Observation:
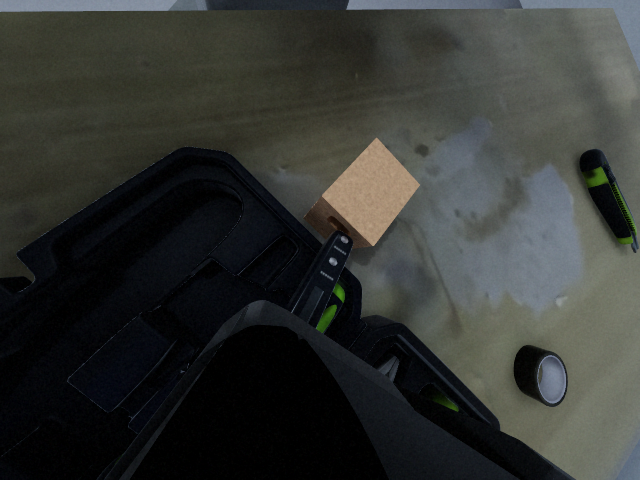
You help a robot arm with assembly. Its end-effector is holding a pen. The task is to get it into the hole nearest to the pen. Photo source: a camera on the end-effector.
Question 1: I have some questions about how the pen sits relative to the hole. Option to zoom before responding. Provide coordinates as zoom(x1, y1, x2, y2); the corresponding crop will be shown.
zoom(230, 190, 380, 340)
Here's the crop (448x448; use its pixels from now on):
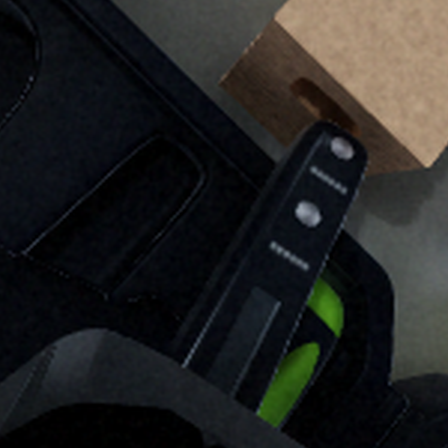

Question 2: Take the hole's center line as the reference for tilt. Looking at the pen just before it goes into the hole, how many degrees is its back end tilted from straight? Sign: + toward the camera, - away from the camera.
+5°

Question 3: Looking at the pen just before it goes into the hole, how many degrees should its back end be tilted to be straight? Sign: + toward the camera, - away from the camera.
-5°

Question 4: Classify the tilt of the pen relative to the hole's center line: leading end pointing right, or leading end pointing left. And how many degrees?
11° left

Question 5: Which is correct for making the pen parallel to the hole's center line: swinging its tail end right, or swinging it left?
left

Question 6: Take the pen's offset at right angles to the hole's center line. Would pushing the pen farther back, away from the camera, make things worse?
No

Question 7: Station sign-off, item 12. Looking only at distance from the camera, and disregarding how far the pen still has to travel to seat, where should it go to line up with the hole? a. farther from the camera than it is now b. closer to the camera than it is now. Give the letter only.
a

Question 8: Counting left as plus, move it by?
5.5 mm

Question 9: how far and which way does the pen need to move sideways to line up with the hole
5.5 mm left

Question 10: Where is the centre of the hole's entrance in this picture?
[325, 109]

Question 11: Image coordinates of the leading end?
[340, 133]

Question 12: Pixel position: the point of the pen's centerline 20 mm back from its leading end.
[296, 217]

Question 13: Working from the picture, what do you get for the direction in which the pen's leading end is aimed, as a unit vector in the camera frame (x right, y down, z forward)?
[0.47, -0.81, 0.35]

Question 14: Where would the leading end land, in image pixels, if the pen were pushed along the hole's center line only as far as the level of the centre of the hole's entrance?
[349, 122]

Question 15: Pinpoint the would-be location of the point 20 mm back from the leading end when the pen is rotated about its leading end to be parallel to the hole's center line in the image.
[278, 207]

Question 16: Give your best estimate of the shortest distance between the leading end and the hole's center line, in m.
0.0064
